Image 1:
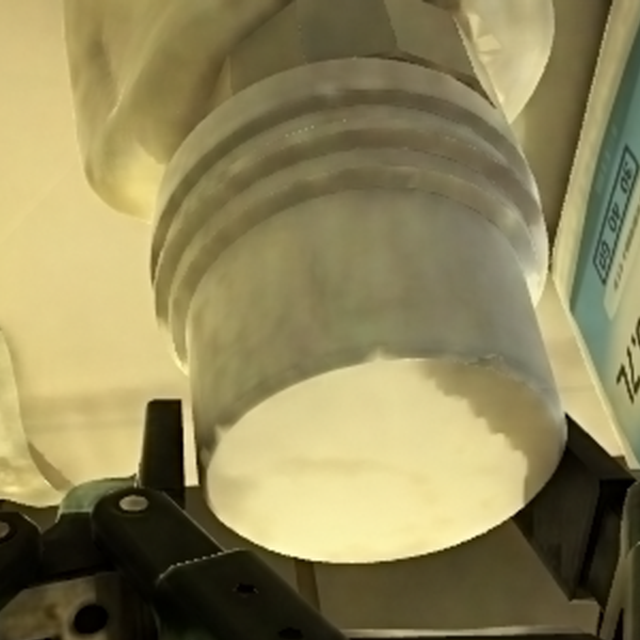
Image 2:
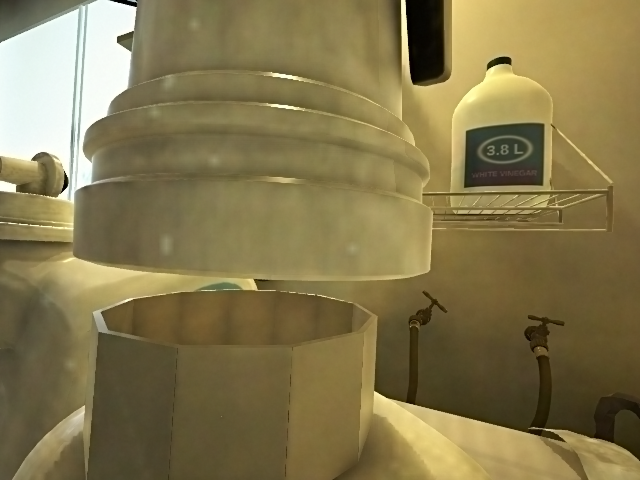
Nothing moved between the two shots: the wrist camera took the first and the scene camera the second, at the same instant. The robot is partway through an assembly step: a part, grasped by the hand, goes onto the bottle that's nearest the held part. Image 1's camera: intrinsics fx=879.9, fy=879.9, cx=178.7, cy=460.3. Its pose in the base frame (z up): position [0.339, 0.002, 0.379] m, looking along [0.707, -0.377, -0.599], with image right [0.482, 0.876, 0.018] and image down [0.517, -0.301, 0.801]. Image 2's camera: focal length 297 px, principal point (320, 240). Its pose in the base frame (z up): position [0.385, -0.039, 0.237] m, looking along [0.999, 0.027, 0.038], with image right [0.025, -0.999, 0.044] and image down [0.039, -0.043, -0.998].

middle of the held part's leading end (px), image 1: (334, 227)
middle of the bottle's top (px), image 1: (356, 199)
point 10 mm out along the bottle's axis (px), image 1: (362, 229)
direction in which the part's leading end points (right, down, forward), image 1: [-0.01, -0.80, 0.60]
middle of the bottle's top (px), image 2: (249, 306)
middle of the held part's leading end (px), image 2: (266, 263)
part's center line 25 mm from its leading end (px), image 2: (272, 162)
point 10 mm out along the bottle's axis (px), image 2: (251, 267)
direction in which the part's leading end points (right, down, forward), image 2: [-0.05, 1.00, -0.03]
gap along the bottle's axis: 11 mm
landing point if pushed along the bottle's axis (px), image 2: (263, 310)
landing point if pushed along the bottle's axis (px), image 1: (328, 193)
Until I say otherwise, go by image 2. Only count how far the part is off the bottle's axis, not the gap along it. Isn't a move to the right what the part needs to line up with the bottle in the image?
No
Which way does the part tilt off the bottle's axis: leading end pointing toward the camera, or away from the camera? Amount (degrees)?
1° away
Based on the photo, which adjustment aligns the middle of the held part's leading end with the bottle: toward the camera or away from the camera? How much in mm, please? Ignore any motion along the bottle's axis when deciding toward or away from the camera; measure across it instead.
5 mm away
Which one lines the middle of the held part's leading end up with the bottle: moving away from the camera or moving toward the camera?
away
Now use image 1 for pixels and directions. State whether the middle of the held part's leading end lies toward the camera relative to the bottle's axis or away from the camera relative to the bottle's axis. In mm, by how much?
3 mm toward
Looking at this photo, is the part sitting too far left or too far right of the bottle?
It's sitting too far left.
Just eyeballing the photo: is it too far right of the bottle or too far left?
It's too far left.
